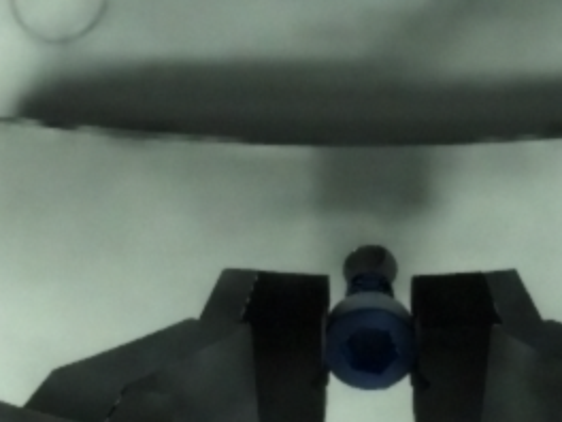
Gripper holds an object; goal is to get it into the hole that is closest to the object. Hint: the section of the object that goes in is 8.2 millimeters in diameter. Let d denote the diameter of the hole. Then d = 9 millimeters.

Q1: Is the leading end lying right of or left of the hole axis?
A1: left
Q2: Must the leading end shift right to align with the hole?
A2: yes
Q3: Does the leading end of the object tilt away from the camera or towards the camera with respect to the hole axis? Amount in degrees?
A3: 3 degrees away
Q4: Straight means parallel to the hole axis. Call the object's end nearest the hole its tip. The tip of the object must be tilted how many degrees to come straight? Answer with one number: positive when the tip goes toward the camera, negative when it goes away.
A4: +3°
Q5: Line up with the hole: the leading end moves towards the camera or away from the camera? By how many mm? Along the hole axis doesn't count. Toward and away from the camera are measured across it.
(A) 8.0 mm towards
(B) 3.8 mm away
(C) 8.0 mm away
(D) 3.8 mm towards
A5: D
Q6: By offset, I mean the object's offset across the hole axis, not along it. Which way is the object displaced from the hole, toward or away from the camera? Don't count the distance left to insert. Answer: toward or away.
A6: away
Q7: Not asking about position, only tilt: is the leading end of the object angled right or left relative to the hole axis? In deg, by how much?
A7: 6 degrees right
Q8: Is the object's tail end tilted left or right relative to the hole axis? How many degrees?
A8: 6 degrees left
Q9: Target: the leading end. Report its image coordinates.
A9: x=369, y=292
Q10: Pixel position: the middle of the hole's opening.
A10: x=370, y=269
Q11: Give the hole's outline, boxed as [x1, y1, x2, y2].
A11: [344, 245, 396, 293]
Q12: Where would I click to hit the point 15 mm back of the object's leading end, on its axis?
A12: x=368, y=319
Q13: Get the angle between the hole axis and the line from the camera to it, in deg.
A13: 17
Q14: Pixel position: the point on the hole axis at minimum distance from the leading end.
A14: x=370, y=270
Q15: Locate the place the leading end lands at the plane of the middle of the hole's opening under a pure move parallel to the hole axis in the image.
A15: x=369, y=291
